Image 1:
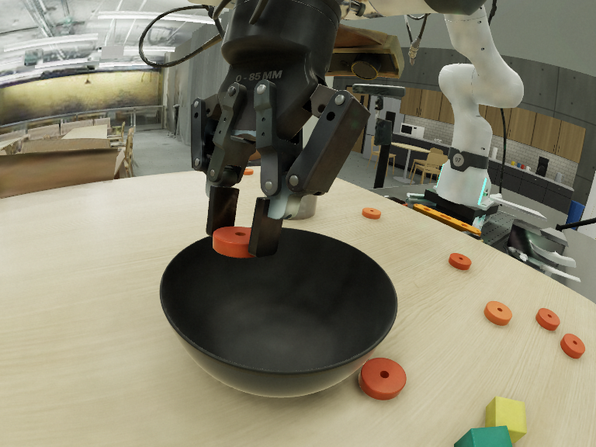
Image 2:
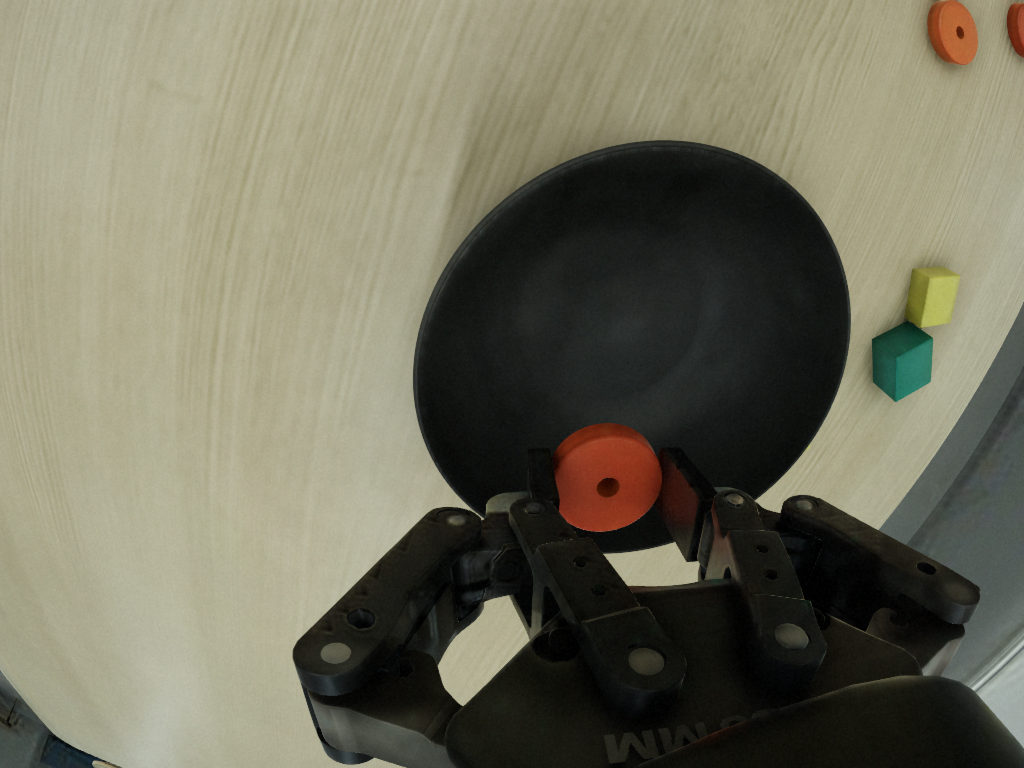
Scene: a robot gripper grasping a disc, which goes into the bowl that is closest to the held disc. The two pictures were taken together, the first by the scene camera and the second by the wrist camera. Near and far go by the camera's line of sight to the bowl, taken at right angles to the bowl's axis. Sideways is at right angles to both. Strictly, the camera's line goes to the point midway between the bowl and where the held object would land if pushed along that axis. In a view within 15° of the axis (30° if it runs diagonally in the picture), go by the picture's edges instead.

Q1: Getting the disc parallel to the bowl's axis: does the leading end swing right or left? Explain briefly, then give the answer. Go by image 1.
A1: Leading end at (239, 248)
10 mm back along its center line: (240, 234)
If it were straight, that would be at (239, 234)
The difference has a component of 0.6 px right
At about 1.48 px/mm, that's 0.6 / 1.48 = 0.4 mm
Its tail end leans asin(0.4 / 10) = 2° that way, so its leading end points left
Answer: right
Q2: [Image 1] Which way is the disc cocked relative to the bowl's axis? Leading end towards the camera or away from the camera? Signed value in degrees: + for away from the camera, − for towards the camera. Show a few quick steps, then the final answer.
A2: If it were straight, the disc would be seen about 61° from end-on
It's seen about 69° from end-on
Its tail end leans 69 - 61 = 8° away from the camera, so its leading end points towards the camera
Answer: -8
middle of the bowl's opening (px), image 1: (280, 275)
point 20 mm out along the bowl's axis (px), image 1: (282, 251)
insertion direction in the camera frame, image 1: [-0.10, 0.91, 0.39]
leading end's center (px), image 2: (601, 470)
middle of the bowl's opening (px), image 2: (658, 389)
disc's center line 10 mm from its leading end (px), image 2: (607, 487)
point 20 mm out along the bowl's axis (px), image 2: (677, 421)
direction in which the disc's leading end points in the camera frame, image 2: [-0.02, -0.38, 0.93]
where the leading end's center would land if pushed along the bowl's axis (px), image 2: (589, 436)
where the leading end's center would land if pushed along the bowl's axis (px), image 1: (239, 272)
